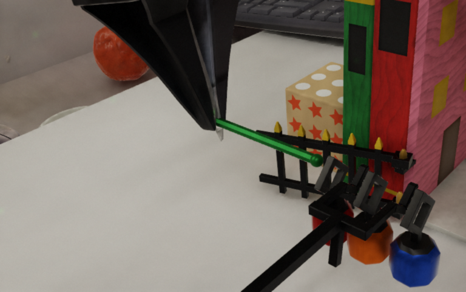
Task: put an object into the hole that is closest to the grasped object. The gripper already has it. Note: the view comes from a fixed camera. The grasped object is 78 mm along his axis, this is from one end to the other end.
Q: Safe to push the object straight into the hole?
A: No. Shift the object 4.0 mm down in the image. Then slide it straight in.
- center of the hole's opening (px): [367, 192]
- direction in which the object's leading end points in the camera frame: [0.70, 0.30, -0.65]
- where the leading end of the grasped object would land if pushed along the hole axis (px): [372, 182]
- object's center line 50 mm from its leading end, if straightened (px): [232, 127]
